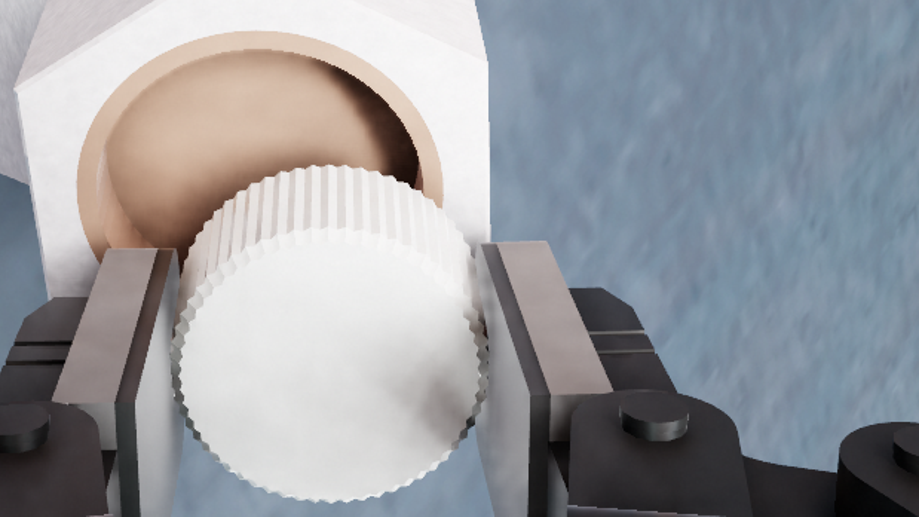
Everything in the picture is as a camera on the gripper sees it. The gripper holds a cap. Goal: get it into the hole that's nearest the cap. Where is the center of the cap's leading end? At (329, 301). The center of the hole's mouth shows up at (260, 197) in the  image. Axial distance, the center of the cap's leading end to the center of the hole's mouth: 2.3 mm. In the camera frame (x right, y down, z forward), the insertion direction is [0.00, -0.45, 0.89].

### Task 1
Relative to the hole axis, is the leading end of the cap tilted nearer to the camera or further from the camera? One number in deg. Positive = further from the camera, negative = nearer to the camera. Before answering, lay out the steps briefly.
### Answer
If it were straight, the cap would be seen about 34° from end-on
It's seen about 30° from end-on
Its tail end leans 34 - 30 = 4° nearer to the camera, so its leading end points further from the camera
=> 4

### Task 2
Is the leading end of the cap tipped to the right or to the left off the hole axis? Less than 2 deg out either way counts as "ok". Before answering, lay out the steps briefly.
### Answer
Leading end at (329, 301)
10 mm back along its center line: (329, 353)
If it were straight, that would be at (330, 360)
The difference has a component of 0.9 px to the left
At about 10.33 px/mm, that's 0.9 / 10.33 = 0.1 mm
Its tail end leans asin(0.1 / 10) = 1° that way, so its leading end points to the right
=> ok

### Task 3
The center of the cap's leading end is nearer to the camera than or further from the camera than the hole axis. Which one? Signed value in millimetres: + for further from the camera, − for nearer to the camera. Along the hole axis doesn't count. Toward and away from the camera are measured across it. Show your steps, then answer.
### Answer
Leading end at (329, 301), hole at (260, 197)
Gap along the axis ≈ 2.3 mm
Pushed straight in, it lands at (329, 289)
Its miss has a component of 90.0 px further from the camera
Scale that way ≈ 8.31 px/mm
Offset = 90.0 / 8.31 = 10.8 mm
=> 10.8

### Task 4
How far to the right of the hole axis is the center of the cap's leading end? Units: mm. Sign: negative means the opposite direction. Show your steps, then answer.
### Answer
Leading end at (329, 301), hole at (260, 197)
Gap along the axis ≈ 2.3 mm
Pushed straight in, it lands at (329, 289)
Its miss has a component of 71.9 px to the right
Scale that way ≈ 9.78 px/mm
Offset = 71.9 / 9.78 = 7.4 mm
=> 7.4
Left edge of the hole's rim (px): (96, 193)
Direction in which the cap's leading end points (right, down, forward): [0.00, -0.38, 0.93]
